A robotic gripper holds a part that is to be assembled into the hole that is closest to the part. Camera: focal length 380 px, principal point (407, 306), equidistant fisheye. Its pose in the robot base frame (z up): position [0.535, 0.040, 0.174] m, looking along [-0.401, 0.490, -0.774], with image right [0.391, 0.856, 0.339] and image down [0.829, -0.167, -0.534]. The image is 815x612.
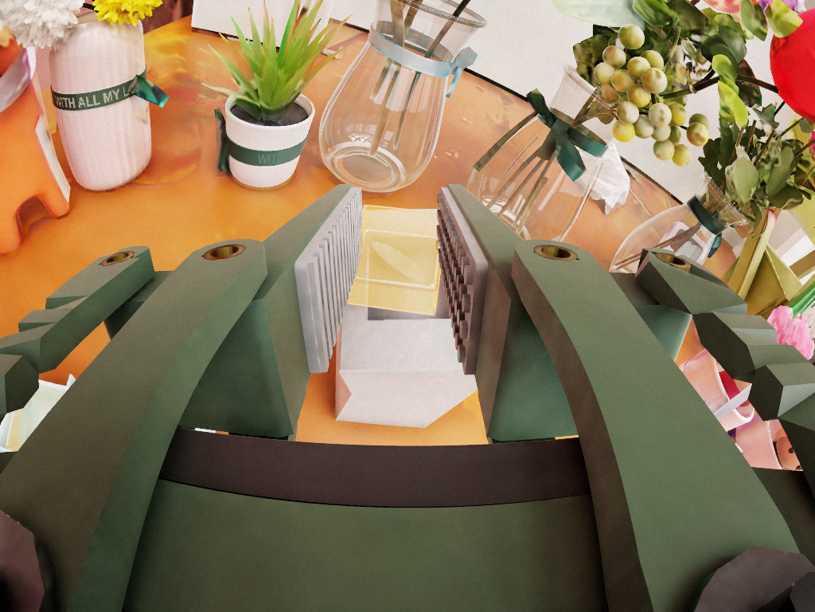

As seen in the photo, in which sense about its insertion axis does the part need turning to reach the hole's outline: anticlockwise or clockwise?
anticlockwise
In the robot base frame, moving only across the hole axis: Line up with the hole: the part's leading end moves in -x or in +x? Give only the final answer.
+x
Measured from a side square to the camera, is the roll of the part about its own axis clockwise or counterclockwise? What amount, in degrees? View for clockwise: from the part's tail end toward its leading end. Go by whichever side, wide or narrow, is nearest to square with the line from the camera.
clockwise, 11°
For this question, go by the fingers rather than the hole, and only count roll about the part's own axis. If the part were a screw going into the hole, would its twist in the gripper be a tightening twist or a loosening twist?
It would be a tightening twist of 8 degrees.
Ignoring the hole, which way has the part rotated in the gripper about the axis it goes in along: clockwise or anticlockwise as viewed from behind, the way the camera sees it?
clockwise
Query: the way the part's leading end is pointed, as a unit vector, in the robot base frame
[0.02, 0.36, -0.93]
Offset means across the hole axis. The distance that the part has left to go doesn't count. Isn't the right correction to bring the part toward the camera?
Yes
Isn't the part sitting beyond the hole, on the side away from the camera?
Yes
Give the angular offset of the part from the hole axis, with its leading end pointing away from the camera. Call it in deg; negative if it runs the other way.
-1
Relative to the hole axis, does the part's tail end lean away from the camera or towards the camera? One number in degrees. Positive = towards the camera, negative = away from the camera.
-1
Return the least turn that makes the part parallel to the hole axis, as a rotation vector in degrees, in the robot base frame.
[0, 1, 0]
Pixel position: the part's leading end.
(397, 269)
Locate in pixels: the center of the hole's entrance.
(410, 275)
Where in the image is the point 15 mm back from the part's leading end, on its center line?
(397, 243)
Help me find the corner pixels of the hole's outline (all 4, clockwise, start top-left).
(367, 237), (451, 236), (459, 318), (364, 320)
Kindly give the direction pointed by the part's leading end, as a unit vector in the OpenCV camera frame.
[0.00, 0.45, 0.89]
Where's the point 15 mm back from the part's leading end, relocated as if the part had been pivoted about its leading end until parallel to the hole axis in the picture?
(397, 244)
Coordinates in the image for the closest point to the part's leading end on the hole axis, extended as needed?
(410, 273)
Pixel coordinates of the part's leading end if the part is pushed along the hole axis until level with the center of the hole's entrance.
(397, 271)
